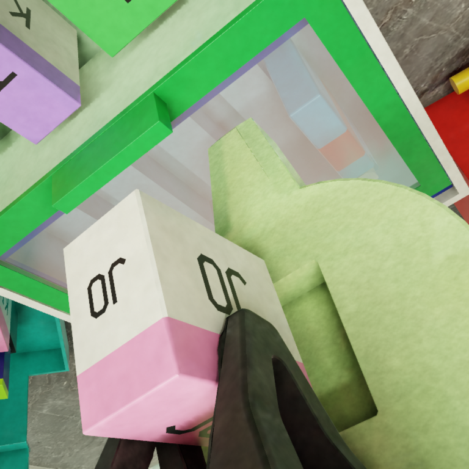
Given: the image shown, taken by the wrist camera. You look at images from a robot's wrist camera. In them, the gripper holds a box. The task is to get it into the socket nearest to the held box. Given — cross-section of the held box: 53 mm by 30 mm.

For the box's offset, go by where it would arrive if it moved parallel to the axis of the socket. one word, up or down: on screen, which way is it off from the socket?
down
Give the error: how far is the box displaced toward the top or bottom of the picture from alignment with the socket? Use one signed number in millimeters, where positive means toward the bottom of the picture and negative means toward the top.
+6.6 mm
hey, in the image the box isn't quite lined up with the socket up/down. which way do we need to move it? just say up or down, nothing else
up
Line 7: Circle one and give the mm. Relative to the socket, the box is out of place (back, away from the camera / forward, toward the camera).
Back, away from the camera, 13.6 mm
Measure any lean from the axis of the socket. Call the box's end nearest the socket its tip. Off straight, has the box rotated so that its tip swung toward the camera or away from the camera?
Away from the camera
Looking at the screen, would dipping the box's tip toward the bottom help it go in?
Yes
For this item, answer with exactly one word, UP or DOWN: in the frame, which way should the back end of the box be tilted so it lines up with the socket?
UP
